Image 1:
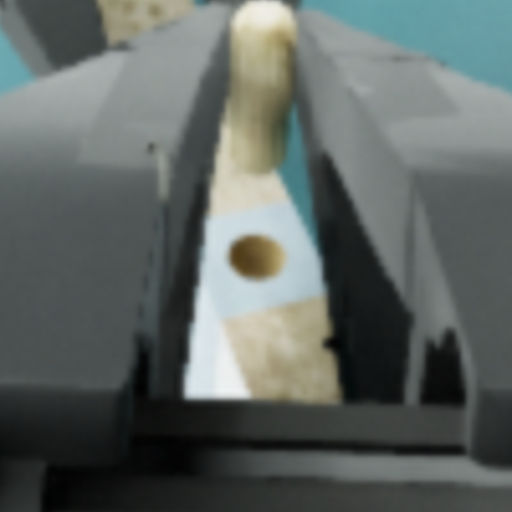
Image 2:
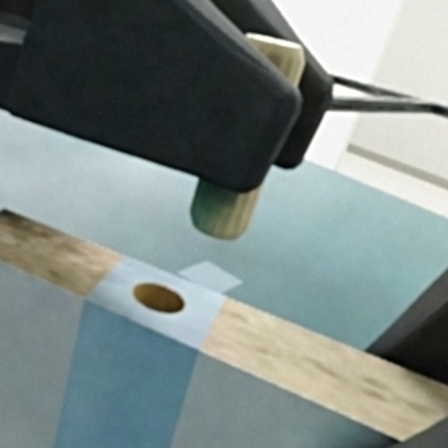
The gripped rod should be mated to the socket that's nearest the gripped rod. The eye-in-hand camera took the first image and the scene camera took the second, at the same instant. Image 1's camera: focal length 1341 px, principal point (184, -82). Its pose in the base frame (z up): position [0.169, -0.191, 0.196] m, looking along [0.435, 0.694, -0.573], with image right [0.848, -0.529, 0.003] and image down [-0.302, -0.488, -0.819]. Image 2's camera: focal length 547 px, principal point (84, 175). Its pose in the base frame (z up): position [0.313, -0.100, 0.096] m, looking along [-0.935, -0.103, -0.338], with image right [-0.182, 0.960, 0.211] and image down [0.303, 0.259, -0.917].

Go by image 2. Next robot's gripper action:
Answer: Shift the gripped rod 4.5 mm left and 1.9 mm away from the camera. Then slide it straight in.
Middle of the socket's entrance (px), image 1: (256, 257)
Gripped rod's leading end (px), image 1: (257, 159)
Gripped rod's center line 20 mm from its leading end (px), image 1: (263, 45)
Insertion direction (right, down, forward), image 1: [0.00, 0.82, 0.57]
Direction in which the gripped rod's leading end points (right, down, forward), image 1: [-0.01, 0.81, 0.59]
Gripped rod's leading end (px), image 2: (215, 229)
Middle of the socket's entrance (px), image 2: (158, 297)
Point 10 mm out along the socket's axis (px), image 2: (177, 237)
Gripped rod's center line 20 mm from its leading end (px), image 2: (261, 80)
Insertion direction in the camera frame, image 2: [-0.21, 0.92, 0.34]
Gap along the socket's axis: 13.7 mm
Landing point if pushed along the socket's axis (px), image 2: (187, 315)
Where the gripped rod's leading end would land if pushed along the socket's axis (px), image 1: (253, 229)
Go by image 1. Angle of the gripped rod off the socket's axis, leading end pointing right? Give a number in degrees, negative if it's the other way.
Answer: 0
